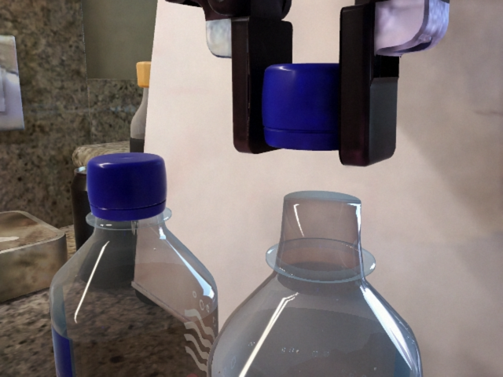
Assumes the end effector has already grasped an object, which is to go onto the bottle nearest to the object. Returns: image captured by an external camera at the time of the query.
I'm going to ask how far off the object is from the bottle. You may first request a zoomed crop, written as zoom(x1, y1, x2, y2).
zoom(240, 60, 440, 260)
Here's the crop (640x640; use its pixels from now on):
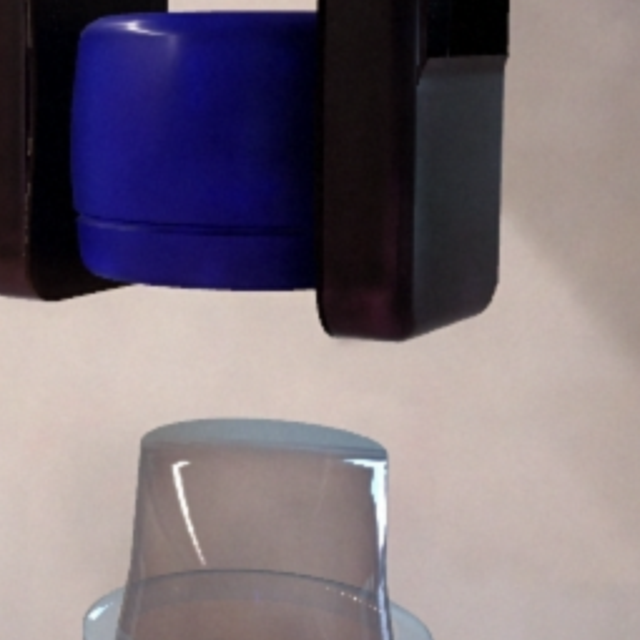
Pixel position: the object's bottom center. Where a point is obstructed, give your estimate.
[240, 269]
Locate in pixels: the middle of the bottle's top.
[262, 445]
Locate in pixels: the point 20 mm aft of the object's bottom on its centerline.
[247, 38]
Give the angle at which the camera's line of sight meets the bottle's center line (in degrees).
76 degrees
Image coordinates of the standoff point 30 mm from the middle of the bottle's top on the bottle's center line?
[277, 117]
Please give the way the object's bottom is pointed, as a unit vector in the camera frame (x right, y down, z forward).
[0.00, 0.97, 0.23]
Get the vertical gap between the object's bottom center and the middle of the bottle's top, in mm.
17 mm
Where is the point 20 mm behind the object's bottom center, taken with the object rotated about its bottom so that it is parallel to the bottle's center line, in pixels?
[249, 38]
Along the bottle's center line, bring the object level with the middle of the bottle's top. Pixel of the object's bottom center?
[233, 450]
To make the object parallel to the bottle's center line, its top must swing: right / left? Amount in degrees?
0 degrees
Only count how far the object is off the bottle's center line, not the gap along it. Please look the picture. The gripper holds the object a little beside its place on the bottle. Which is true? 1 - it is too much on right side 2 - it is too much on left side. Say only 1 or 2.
2
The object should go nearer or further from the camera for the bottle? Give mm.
Further, 2 mm.
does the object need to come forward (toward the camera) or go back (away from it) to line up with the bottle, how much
back, 2 mm
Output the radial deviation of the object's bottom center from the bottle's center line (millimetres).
3 mm
